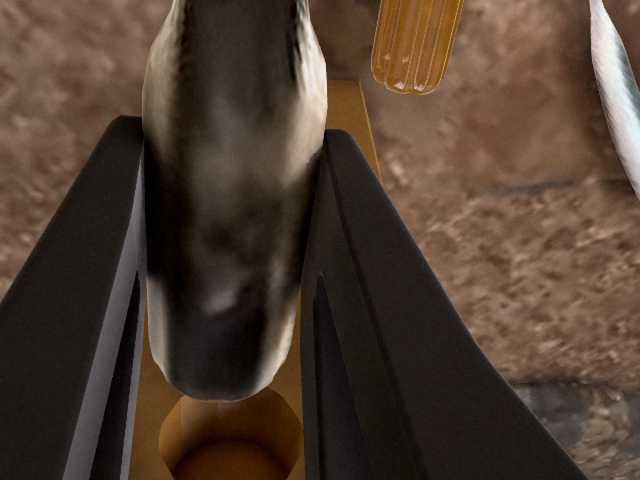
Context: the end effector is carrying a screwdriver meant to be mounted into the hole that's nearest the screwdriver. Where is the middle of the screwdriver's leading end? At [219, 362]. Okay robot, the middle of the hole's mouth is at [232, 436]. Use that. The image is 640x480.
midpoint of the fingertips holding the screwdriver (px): [231, 156]
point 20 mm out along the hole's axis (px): [236, 353]
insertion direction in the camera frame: [-0.11, 0.72, 0.68]
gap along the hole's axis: 17.3 mm
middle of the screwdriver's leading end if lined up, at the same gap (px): [236, 366]
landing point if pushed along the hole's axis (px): [217, 433]

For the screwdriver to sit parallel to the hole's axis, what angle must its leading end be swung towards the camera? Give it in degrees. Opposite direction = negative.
0

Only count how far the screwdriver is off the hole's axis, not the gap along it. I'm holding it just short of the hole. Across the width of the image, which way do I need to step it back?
To the right.
